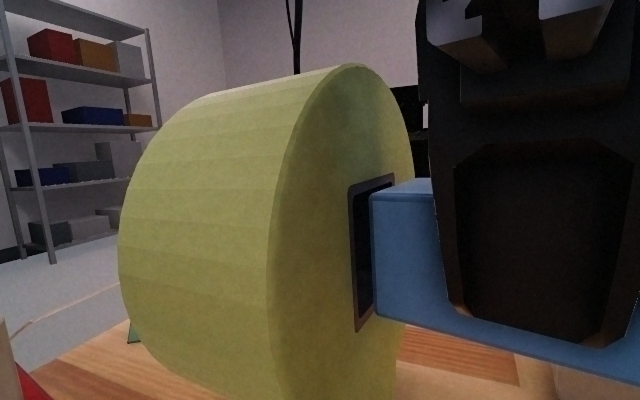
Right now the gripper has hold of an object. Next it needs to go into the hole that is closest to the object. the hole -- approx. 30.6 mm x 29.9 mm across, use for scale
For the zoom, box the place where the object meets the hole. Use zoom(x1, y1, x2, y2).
zoom(320, 140, 560, 380)
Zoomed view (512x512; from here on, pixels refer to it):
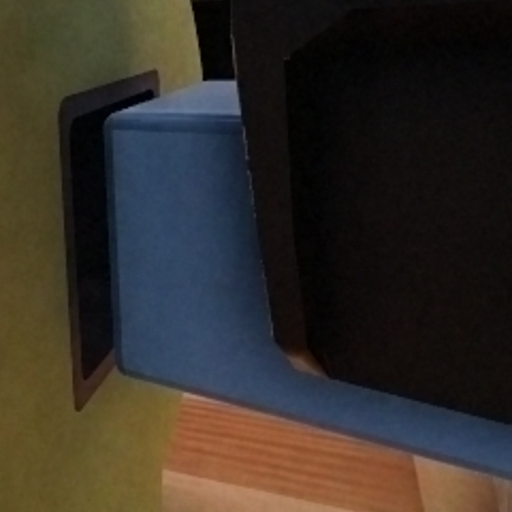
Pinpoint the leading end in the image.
(159, 212)
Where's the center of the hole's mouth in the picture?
(122, 218)
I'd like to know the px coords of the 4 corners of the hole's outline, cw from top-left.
(68, 119), (154, 87), (160, 288), (82, 385)
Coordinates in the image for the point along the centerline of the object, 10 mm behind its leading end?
(244, 223)
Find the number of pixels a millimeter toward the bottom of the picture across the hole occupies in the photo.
7.8
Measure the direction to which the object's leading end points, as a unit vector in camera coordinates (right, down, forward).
[-0.80, -0.04, 0.60]
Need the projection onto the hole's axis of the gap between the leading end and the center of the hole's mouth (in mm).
5.9 mm
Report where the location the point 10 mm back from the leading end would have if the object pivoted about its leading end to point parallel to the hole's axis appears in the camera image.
(246, 220)
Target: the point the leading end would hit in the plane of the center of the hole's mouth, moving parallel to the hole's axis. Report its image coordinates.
(112, 208)
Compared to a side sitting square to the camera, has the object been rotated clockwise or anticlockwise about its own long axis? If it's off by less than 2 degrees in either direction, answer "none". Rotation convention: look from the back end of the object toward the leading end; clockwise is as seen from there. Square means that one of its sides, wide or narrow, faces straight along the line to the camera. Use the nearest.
Anticlockwise
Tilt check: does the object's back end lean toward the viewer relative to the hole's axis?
Yes
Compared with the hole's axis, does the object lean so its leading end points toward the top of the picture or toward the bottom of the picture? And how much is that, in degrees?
Up, 2 degrees
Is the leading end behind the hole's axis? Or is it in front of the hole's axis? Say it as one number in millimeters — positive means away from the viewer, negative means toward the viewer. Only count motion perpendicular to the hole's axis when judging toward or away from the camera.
-3.8
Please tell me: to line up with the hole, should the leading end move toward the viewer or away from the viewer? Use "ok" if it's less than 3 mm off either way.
Away
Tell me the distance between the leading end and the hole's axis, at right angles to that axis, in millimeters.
4.0 mm
